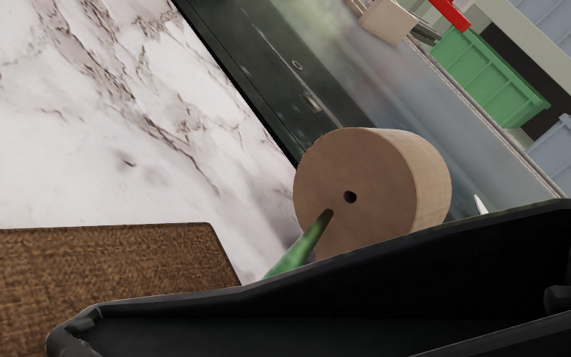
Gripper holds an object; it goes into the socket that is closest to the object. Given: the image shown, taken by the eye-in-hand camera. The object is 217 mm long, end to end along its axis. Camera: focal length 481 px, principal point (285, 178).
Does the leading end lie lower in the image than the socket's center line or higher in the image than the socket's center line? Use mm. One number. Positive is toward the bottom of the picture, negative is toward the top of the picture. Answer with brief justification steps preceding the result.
Leading end at (329, 211), socket at (349, 197)
Gap along the axis ≈ 15.3 mm
Pushed straight in, it lands at (352, 205)
Its miss has a component of 8.8 px toward the bottom of the picture
Scale that way ≈ 3.03 px/mm
Offset = 8.8 / 3.03 = 2.9 mm
=> +2.9
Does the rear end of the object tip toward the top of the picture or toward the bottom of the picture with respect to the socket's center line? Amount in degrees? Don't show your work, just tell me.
down, 15°
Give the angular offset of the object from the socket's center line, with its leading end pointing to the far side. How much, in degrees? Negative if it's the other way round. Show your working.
Leading end at (329, 211)
30 mm back along its center line: (302, 250)
If it were straight, that would be at (271, 225)
The difference has a component of 20.5 px to the near side
At about 3.23 px/mm, that's 20.5 / 3.23 = 6.3 mm
Its rear end leans asin(6.3 / 30) = 12° that way, so its leading end points to the far side
=> +12
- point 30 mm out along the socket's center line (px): (301, 207)
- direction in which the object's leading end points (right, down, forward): [0.31, -0.27, 0.91]
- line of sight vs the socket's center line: 28°
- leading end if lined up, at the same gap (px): (327, 201)
